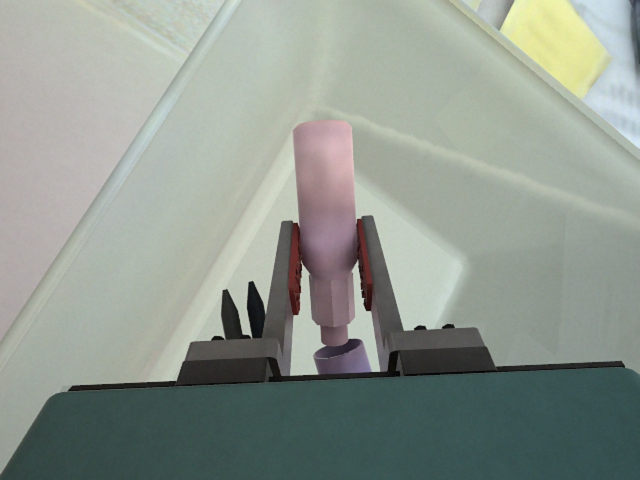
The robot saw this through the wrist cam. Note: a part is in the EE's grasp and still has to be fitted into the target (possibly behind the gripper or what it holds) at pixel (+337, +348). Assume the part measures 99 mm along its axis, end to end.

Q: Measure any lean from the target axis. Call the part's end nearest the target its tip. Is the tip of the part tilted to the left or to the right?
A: The tip is tilted to the left.
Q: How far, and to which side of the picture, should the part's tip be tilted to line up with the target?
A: 12° to the right
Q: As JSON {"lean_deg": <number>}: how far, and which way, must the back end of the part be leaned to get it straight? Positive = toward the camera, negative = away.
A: {"lean_deg": -13}
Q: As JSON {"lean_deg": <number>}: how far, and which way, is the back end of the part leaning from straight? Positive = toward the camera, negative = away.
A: {"lean_deg": 13}
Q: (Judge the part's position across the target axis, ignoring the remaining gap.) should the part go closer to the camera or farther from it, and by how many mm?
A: farther from the camera, 5.0 mm
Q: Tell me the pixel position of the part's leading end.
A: [334, 339]
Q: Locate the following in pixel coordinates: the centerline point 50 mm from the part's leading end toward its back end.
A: [328, 236]
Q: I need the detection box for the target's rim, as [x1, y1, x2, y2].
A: [315, 339, 360, 358]
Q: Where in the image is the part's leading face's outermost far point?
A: [333, 334]
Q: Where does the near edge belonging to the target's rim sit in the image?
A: [340, 355]
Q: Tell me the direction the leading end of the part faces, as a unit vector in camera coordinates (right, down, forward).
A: [0.06, 0.98, 0.17]
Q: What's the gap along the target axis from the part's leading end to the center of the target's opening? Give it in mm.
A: 5.6 mm
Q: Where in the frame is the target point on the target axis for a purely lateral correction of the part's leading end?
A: [334, 337]
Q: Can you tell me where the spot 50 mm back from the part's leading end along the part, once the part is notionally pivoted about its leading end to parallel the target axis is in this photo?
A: [304, 239]
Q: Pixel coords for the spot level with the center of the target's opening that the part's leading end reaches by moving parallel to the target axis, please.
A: [338, 351]
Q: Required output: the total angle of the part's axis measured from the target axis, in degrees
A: 18 degrees
